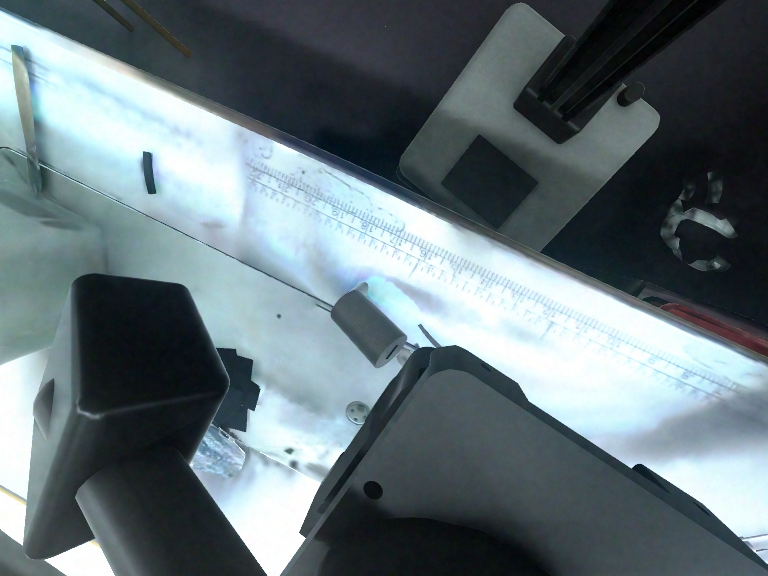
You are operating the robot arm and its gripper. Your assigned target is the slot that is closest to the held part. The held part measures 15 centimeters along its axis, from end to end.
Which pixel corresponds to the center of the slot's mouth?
[391, 352]
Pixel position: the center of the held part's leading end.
[399, 352]
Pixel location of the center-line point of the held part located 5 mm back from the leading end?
[405, 357]
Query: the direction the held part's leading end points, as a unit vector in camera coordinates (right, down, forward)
[-0.66, -0.54, 0.52]
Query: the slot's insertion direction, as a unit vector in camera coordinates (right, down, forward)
[-0.67, -0.61, 0.43]
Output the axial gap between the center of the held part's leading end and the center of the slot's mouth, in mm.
4
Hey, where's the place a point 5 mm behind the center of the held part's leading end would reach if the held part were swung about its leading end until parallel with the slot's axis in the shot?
[405, 357]
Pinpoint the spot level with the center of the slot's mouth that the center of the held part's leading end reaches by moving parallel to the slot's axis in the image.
[395, 348]
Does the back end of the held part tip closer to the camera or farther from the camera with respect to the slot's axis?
closer
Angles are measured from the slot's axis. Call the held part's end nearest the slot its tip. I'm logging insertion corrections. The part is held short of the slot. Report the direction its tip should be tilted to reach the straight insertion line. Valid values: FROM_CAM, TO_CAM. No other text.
TO_CAM
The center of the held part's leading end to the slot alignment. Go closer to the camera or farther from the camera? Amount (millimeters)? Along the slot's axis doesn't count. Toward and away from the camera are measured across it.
Can't tell exactly from this view: probably between 5 mm closer and 6 mm farther. A closer look or another angle would help.
